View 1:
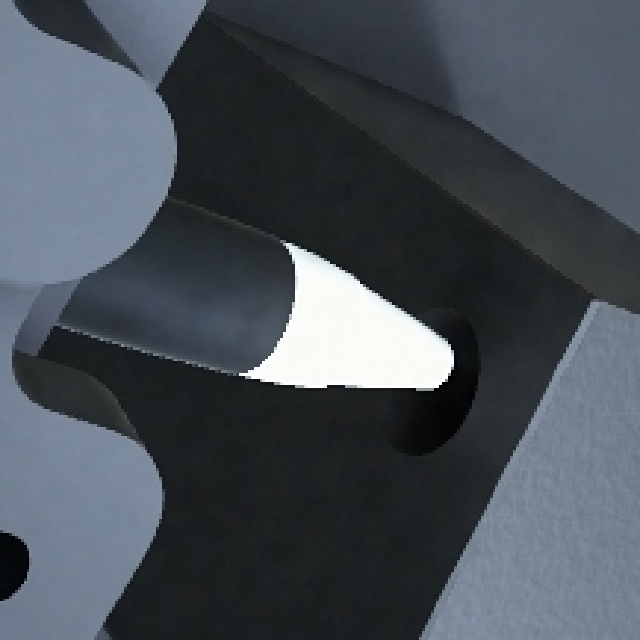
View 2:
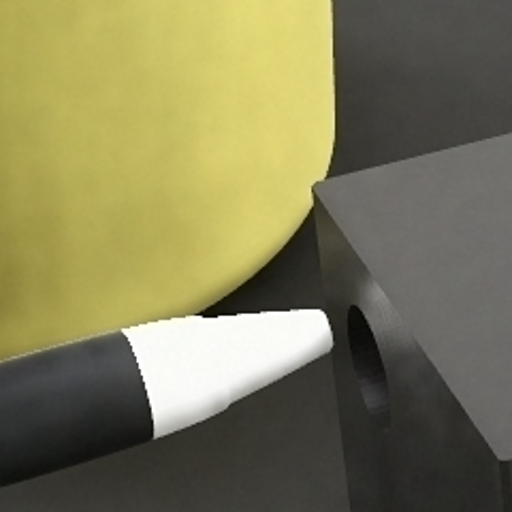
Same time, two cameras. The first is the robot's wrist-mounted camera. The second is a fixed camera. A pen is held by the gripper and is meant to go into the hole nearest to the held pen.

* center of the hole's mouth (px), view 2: (368, 368)

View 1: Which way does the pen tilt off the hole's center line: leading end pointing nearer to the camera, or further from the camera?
nearer
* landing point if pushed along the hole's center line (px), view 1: (465, 373)
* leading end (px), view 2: (326, 329)
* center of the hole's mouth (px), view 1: (427, 381)
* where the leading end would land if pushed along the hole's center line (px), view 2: (356, 321)

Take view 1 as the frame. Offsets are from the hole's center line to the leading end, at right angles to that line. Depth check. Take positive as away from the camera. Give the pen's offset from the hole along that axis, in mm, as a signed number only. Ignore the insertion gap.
-4

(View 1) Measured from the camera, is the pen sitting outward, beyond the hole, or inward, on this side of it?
Inward

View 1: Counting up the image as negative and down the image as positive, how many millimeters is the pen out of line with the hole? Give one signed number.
-2 mm

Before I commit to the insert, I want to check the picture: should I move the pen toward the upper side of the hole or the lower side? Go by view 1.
Move it toward the lower side in the picture.
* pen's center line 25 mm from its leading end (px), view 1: (178, 281)
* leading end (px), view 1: (438, 364)
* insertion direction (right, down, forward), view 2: [0.94, -0.24, 0.25]
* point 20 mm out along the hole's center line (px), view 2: (160, 423)
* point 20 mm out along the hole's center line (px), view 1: (232, 318)
